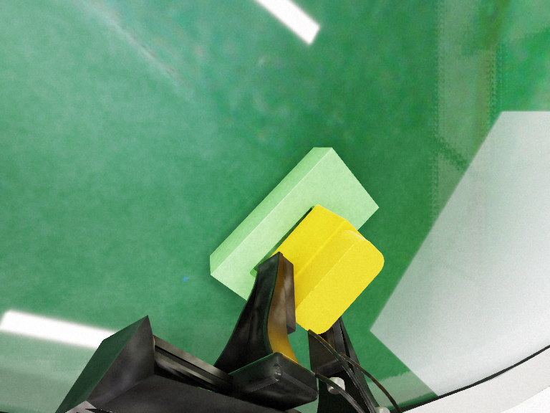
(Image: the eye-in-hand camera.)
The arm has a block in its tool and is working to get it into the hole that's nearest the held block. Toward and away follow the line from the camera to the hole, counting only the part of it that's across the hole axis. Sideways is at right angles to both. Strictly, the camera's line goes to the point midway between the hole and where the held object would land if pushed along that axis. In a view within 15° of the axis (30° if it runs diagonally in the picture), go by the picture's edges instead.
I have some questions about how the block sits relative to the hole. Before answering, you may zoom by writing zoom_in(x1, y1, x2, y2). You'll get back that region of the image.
zoom_in(230, 140, 430, 340)
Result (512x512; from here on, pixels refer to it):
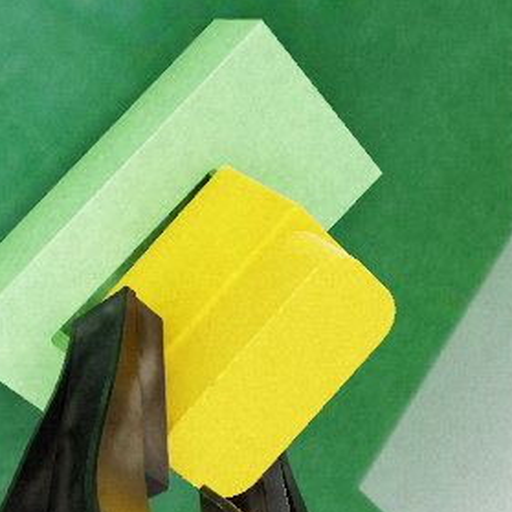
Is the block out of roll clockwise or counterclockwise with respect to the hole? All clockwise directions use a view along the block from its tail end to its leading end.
counterclockwise
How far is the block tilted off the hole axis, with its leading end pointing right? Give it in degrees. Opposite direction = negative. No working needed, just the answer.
1
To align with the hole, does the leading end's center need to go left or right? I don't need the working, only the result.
left
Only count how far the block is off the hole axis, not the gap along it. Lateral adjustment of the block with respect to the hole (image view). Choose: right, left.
Left
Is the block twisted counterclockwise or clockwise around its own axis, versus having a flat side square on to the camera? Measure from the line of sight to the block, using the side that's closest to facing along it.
counterclockwise
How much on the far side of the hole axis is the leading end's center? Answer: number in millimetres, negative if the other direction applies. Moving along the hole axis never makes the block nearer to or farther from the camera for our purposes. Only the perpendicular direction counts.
0
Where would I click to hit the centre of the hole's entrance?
(171, 289)
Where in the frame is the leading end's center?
(186, 276)
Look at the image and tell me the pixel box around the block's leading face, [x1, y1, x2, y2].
[76, 162, 289, 382]
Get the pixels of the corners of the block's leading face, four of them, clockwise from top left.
(224, 162), (289, 227), (150, 382), (76, 328)
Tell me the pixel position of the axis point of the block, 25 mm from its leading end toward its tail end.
(223, 316)
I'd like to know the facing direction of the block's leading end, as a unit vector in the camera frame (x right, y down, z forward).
[-0.27, -0.25, 0.93]
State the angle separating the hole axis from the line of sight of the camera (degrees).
33 degrees
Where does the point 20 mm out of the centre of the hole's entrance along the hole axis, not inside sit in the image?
(198, 321)
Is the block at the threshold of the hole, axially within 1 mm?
yes
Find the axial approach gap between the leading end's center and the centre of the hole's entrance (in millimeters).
0 mm
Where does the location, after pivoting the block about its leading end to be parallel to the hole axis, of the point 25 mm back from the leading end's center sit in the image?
(223, 315)
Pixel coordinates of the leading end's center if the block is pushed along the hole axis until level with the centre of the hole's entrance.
(185, 275)
